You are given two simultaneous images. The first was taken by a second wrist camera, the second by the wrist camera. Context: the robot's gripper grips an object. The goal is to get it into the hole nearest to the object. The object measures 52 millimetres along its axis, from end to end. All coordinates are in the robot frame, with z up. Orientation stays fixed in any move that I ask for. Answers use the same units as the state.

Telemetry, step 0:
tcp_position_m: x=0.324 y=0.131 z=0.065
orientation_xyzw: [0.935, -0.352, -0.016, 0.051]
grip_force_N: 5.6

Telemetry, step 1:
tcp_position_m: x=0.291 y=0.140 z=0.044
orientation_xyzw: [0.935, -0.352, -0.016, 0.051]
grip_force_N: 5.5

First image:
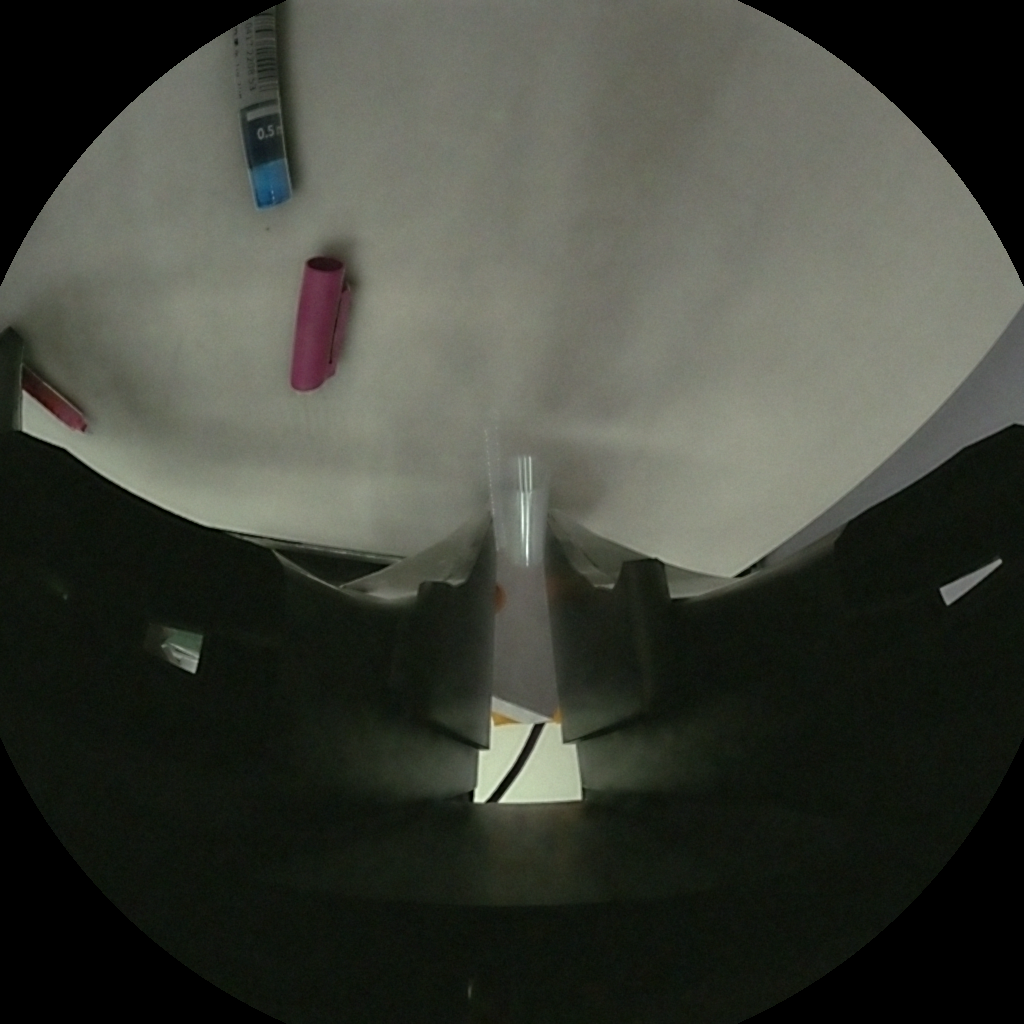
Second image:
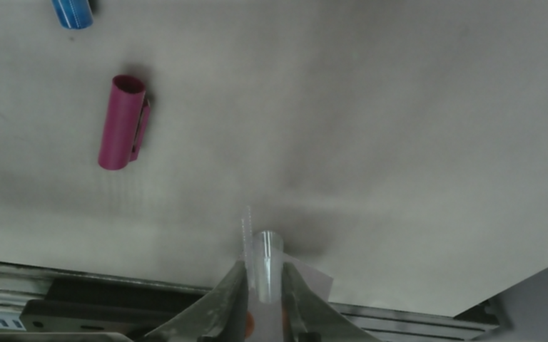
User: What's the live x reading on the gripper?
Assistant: 0.291
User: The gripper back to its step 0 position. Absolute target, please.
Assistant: x=0.324 y=0.131 z=0.065
